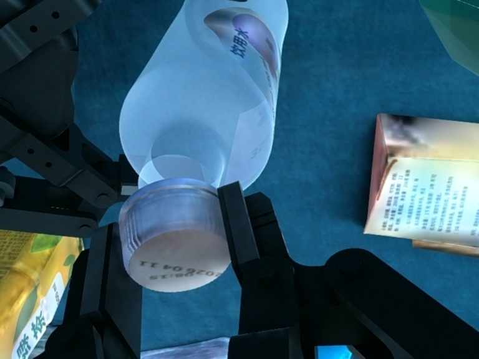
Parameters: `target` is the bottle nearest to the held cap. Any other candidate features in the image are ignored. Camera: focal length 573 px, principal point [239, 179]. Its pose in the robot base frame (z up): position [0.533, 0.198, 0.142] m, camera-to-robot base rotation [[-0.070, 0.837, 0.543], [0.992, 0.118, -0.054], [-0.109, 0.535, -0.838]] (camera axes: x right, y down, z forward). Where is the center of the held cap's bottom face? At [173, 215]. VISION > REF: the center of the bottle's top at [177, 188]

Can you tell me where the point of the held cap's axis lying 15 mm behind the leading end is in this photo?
[180, 254]
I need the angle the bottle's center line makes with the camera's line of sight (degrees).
36°
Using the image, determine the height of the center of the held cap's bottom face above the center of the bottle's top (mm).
8.7 mm
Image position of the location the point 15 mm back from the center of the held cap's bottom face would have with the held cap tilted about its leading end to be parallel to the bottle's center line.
[162, 246]
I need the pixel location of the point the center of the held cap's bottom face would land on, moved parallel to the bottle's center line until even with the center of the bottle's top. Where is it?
[179, 199]
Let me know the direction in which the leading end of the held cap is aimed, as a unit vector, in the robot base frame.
[-0.21, -0.32, -0.93]
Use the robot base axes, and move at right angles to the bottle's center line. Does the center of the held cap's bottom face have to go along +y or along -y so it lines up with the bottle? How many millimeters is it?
-y, 0.7 mm
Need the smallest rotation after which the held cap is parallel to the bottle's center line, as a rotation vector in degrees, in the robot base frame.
[19, -12, 0]
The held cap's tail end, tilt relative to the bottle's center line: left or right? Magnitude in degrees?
Right, 21°
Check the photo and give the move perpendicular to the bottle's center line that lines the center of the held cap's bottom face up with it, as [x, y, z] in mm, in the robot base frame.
[-4.0, -0.7, 0.0]
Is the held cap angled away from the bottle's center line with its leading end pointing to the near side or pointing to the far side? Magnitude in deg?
Near side, 7°
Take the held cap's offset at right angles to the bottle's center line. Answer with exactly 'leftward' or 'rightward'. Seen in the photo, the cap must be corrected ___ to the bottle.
leftward
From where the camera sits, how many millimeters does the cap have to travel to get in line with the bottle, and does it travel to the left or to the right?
1.8 mm, to the left
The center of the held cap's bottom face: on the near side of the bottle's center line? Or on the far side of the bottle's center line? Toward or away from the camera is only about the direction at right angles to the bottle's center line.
Far side
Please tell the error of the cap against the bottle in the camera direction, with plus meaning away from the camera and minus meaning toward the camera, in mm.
+3.7 mm
